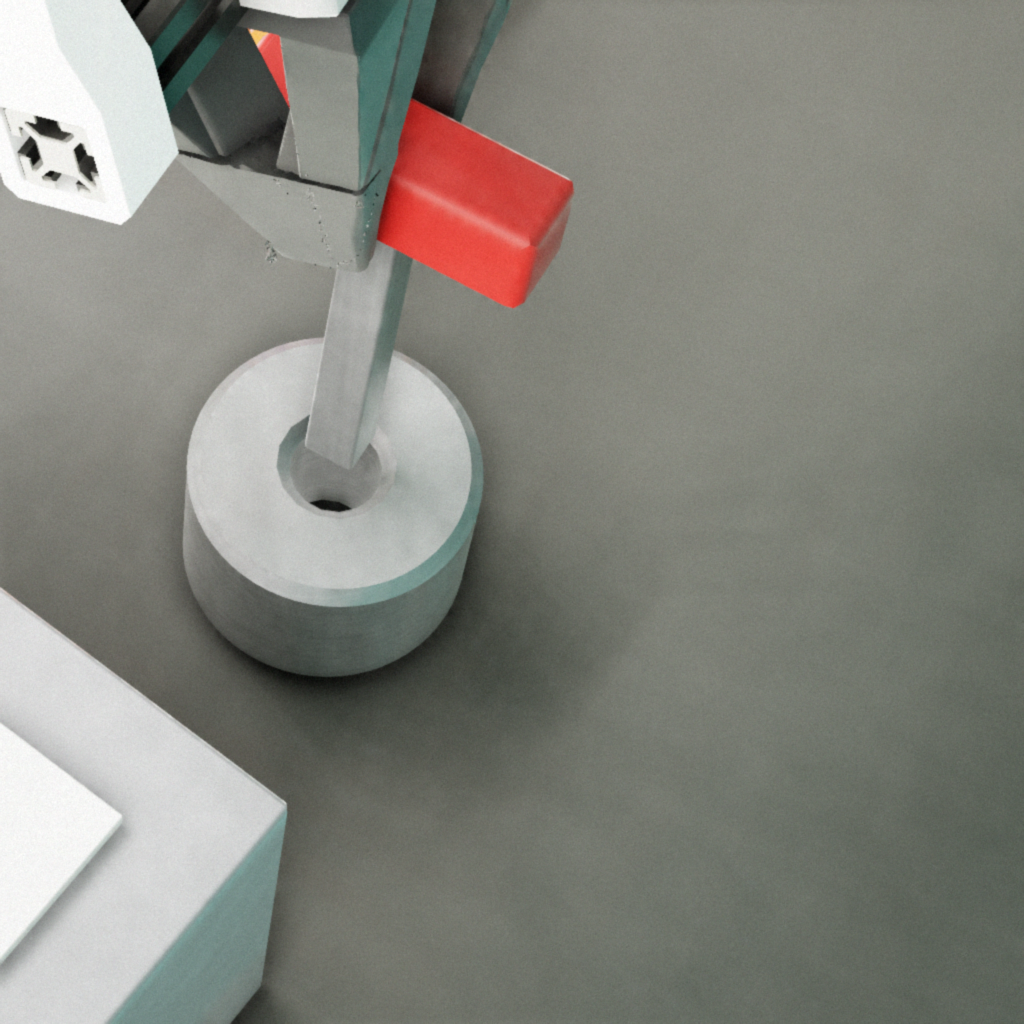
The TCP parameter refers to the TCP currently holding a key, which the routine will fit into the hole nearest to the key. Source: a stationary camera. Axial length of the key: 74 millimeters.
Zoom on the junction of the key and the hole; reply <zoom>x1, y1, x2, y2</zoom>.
<zoom>210, 290, 480, 560</zoom>
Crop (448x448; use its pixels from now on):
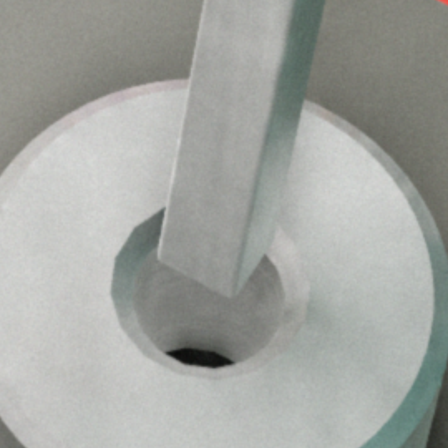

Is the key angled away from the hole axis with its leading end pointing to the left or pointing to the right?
Left

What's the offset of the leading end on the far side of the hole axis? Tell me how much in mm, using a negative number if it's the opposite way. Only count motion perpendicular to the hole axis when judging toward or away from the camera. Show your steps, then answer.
Leading end at (214, 250), hole at (210, 288)
Gap along the axis ≈ 4.6 mm
Pushed straight in, it lands at (211, 272)
Its miss has a component of 16.0 px further from the camera
Scale that way ≈ 10.16 px/mm
Offset = 16.0 / 10.16 = 1.6 mm
Answer: 1.6

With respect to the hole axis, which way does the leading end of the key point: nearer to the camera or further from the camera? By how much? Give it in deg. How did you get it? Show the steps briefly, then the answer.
If it were straight, the key would be seen about 26° from end-on
It's seen about 33° from end-on
Its back end leans 33 - 26 = 7° further from the camera, so its leading end points nearer to the camera
Answer: Nearer, 7 deg

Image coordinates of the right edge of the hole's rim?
(302, 302)

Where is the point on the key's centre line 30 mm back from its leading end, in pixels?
(253, 58)

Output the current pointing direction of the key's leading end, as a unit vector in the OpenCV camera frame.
[-0.15, 0.52, 0.84]

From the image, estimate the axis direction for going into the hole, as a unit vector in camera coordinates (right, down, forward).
[-0.11, 0.41, 0.91]

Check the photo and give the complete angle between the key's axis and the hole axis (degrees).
8 deg
